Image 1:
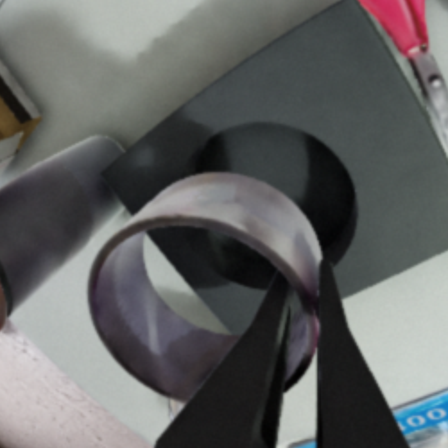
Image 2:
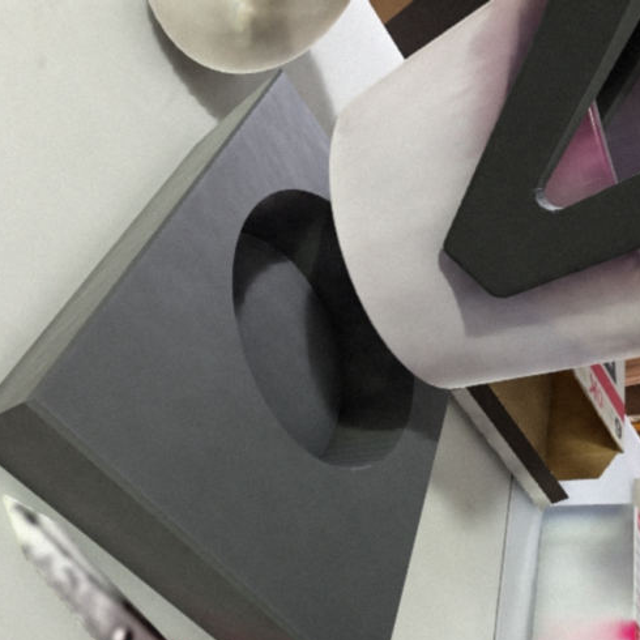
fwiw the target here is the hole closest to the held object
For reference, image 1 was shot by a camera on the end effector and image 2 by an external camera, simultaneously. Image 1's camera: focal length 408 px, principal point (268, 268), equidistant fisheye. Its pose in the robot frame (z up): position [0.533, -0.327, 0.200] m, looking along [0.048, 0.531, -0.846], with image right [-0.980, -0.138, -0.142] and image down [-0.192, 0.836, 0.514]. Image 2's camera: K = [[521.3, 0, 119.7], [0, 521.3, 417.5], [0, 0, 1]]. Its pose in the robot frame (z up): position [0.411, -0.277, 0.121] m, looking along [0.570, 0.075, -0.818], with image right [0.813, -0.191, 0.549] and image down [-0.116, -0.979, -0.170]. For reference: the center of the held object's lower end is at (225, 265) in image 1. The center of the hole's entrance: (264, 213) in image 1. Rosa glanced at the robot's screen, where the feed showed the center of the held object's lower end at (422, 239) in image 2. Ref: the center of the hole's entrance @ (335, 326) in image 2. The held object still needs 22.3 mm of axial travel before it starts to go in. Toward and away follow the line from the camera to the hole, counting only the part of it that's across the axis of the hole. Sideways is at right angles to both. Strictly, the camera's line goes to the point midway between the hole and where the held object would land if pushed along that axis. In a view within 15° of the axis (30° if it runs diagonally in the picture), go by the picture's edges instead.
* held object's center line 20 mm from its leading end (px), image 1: (213, 291)
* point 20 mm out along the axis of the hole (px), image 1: (256, 233)
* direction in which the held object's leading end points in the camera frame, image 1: [0.13, -0.49, 0.86]
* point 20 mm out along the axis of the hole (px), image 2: (406, 301)
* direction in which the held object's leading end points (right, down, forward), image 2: [-0.55, 0.14, 0.82]
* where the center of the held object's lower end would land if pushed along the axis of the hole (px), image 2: (345, 273)
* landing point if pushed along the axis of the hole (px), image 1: (236, 240)
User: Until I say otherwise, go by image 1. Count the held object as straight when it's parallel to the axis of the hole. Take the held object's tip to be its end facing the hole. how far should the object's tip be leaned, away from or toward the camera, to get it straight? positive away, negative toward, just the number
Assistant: -2°
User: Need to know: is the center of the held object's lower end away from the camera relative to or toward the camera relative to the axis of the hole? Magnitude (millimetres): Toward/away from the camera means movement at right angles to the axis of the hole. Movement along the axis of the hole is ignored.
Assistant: away, 18.2 mm
